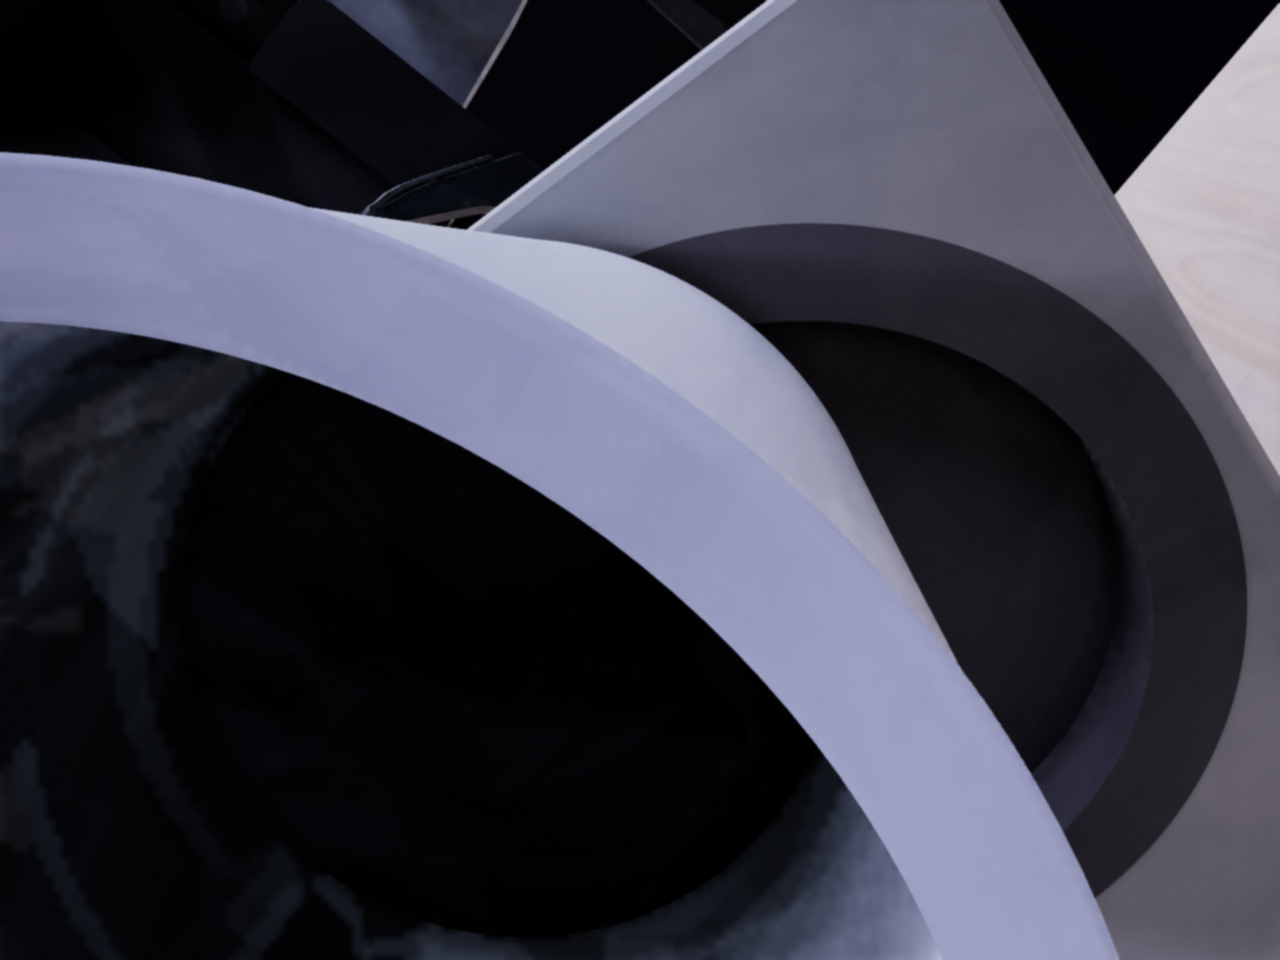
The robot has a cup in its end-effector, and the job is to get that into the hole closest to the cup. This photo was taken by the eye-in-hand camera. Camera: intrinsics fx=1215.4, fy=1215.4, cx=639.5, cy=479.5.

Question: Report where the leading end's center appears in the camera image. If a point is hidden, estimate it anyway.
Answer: [518, 606]
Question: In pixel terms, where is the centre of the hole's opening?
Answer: [792, 660]
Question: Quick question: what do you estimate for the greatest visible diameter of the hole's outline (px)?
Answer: 704 px
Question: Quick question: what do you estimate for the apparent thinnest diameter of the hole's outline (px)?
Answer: 611 px
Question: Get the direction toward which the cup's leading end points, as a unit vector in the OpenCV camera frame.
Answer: [0.10, -0.18, 0.98]
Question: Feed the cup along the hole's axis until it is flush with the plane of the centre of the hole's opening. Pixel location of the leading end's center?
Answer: [532, 565]
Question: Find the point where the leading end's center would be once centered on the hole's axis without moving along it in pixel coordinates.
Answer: [797, 707]
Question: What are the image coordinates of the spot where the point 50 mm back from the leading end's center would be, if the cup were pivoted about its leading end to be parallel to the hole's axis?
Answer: [416, 910]
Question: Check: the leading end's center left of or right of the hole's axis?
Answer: Left
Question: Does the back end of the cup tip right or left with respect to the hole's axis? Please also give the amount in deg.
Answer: Left, 3°
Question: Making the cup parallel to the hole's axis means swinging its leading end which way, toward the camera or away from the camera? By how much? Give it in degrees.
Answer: Toward, 12°
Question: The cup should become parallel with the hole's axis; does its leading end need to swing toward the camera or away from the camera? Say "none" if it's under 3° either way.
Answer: Toward
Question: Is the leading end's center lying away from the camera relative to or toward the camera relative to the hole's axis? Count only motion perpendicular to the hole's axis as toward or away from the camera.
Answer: Toward
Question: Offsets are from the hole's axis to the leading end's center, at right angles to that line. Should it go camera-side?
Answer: No.
